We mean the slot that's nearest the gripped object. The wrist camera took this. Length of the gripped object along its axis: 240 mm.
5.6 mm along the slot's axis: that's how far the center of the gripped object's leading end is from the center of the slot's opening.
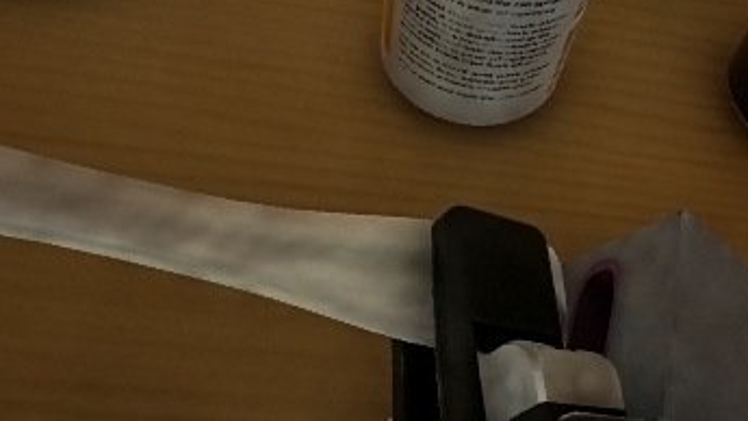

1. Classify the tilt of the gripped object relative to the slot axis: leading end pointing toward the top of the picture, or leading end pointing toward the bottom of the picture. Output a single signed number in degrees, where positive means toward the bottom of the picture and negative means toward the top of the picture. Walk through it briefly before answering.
Leading end at (554, 302)
50 mm back along its center line: (299, 264)
If it were straight, that would be at (340, 146)
The difference has a component of 116.1 px toward the bottom of the picture
At about 6.59 px/mm, that's 116.1 / 6.59 = 17.6 mm
Its tail end leans asin(17.6 / 50) = 21° that way, so its leading end points toward the top of the picture
Final answer: -21
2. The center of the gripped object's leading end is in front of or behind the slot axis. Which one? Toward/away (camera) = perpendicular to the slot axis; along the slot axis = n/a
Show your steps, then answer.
Leading end at (554, 302), slot at (591, 322)
Gap along the axis ≈ 5.6 mm
Pushed straight in, it lands at (575, 317)
Its miss has a component of 16.3 px away from the viewer
Scale that way ≈ 3.03 px/mm
Offset = 16.3 / 3.03 = 5.4 mm
Final answer: Behind
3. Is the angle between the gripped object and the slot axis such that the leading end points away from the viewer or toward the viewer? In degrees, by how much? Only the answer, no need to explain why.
Away, 11 degrees
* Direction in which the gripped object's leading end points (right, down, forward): [0.78, 0.26, 0.56]
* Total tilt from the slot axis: 23 degrees
